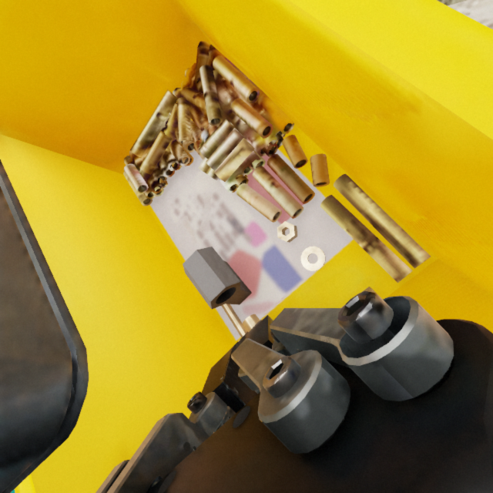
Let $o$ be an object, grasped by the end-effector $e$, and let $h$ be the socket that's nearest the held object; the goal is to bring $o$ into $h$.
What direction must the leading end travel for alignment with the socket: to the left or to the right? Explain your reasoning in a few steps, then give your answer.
Leading end at (249, 319), socket at (226, 295)
Gap along the axis ≈ 14.9 mm
Pushed straight in, it lands at (231, 297)
Its miss has a component of 3.5 px to the right
Scale that way ≈ 1.98 px/mm
Offset = 3.5 / 1.98 = 1.8 mm
=> Left

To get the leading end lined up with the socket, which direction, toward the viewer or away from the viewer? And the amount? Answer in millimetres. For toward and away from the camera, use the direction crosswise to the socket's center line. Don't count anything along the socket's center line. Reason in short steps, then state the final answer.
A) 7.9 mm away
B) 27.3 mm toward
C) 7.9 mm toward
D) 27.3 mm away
Leading end at (249, 319), socket at (226, 295)
Gap along the axis ≈ 14.9 mm
Pushed straight in, it lands at (231, 297)
Its miss has a component of 5.0 px away from the viewer
Scale that way ≈ 0.63 px/mm
Offset = 5.0 / 0.63 = 7.9 mm
=> C

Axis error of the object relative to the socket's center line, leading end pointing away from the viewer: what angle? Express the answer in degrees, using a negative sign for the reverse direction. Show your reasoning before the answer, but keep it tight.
If it were straight, the object would be seen about 77° from end-on
It's seen about 70° from end-on
Its back end leans 77 - 70 = 7° toward the viewer, so its leading end points away from the viewer
=> 7
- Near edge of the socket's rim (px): (223, 292)
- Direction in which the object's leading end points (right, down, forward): [-0.57, -0.64, 0.52]
